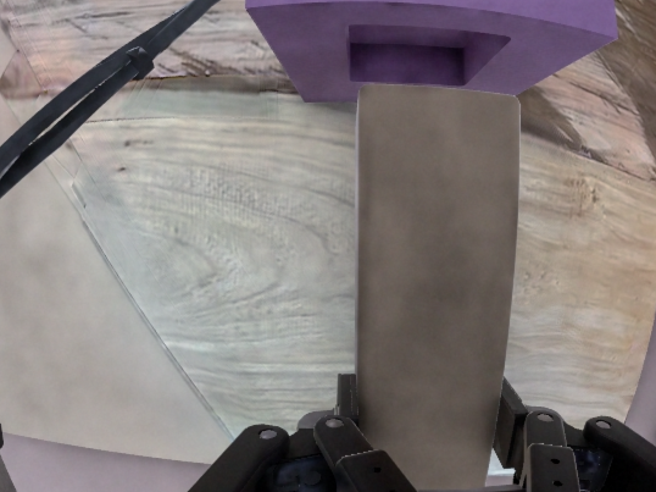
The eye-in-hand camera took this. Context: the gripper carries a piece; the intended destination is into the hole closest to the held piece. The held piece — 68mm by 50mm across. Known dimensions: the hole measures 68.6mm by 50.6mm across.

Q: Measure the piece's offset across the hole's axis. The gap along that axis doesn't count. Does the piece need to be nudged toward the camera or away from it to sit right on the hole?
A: Toward it

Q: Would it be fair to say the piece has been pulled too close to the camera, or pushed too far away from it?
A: pushed

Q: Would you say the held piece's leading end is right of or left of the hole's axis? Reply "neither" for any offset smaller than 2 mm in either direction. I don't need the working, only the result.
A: right

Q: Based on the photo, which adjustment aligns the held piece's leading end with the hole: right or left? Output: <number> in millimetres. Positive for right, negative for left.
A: -2.6

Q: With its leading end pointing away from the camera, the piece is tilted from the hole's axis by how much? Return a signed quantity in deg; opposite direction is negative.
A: 1

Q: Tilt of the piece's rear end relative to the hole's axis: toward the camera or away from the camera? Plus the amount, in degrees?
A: toward, 1 degree

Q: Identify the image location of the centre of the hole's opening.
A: (417, 60)

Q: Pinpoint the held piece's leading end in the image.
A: (424, 107)

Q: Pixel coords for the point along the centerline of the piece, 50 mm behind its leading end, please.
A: (423, 238)

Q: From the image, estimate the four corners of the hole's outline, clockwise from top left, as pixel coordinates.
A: (344, 24), (513, 37), (463, 86), (349, 81)

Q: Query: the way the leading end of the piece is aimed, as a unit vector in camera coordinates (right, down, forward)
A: [0.00, -0.95, -0.32]

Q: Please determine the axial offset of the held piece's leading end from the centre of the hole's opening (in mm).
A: 18.2 mm

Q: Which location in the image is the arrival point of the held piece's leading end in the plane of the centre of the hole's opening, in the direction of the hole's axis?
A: (424, 62)

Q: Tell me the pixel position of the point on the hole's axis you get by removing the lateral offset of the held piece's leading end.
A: (417, 106)
